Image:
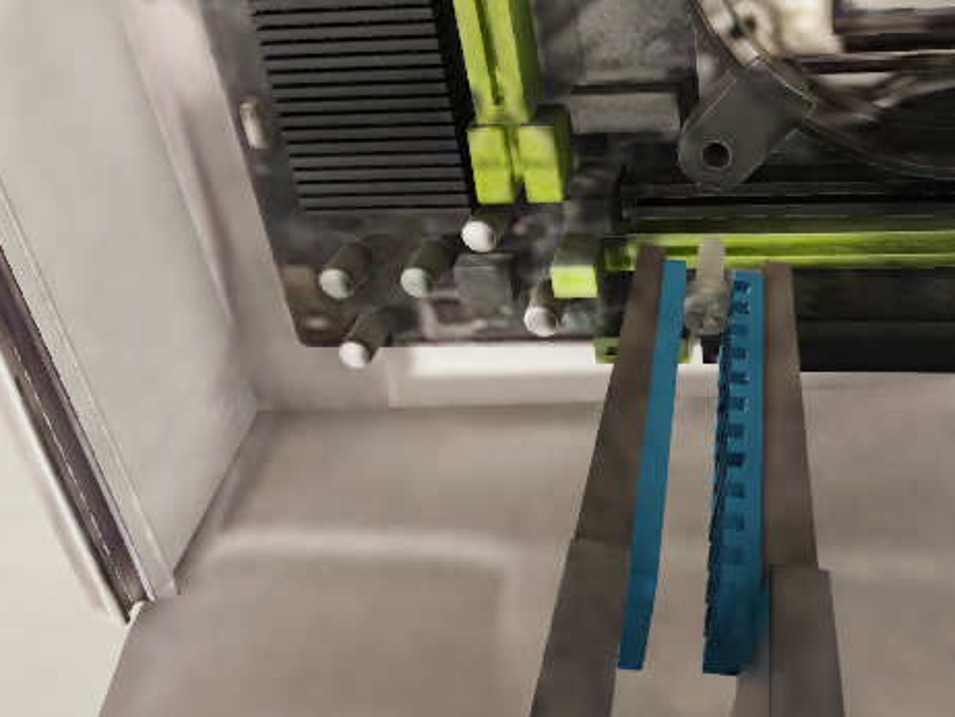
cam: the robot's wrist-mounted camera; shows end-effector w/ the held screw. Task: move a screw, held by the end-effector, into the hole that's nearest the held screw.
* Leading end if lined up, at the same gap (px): (708, 188)
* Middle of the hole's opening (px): (716, 155)

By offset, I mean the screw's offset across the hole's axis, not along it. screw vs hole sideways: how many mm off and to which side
2 mm, right

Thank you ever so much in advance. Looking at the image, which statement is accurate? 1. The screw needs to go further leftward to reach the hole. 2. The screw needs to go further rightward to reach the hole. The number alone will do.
1
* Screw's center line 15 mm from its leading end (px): (707, 314)

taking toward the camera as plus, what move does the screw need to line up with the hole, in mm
+9 mm

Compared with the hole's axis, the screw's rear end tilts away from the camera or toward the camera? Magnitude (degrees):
Away, 5°

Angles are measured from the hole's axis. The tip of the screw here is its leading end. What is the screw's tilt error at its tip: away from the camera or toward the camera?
The tip is off by 5° toward the camera.
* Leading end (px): (711, 246)
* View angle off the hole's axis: 28°
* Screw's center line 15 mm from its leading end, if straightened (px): (699, 305)
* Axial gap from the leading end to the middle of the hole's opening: 10 mm
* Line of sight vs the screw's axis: 38°
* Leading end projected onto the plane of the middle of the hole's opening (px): (719, 211)
